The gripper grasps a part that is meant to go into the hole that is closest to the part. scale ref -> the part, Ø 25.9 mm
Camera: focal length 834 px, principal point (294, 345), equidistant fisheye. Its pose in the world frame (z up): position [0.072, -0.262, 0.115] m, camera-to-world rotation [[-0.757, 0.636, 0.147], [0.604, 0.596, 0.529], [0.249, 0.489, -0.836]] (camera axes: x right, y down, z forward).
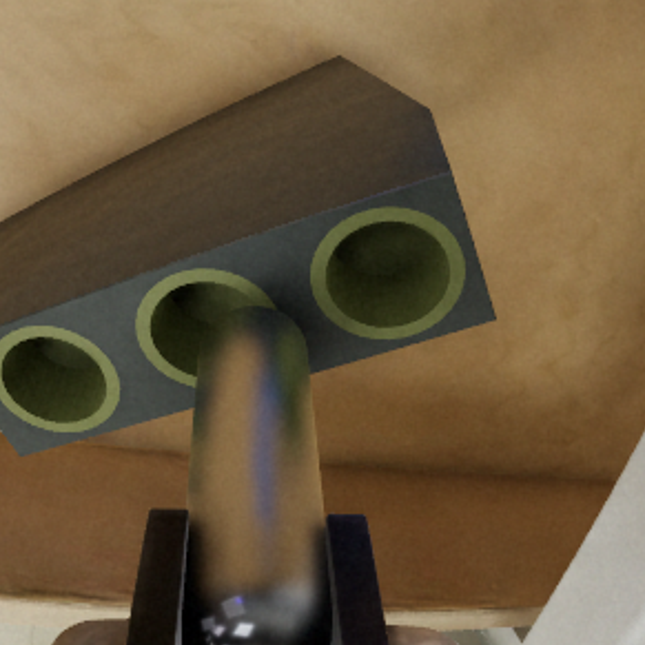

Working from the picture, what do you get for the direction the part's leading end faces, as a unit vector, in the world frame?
[-0.19, 0.09, -0.98]
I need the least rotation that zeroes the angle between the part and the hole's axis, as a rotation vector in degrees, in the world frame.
[-1, 5, 1]
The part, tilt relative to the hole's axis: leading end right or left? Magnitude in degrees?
left, 3 degrees
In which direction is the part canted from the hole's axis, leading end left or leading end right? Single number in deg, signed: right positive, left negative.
-3
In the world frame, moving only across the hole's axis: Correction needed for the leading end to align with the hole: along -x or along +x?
+x
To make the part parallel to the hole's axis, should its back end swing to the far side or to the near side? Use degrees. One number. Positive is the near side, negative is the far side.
-4
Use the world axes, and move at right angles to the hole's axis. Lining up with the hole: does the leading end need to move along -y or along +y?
-y
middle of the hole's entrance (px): (208, 332)
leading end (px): (253, 348)
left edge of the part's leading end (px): (200, 343)
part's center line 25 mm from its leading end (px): (253, 411)
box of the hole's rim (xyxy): [150, 281, 268, 378]
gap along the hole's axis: 0.61 cm
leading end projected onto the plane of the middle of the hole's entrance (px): (254, 334)
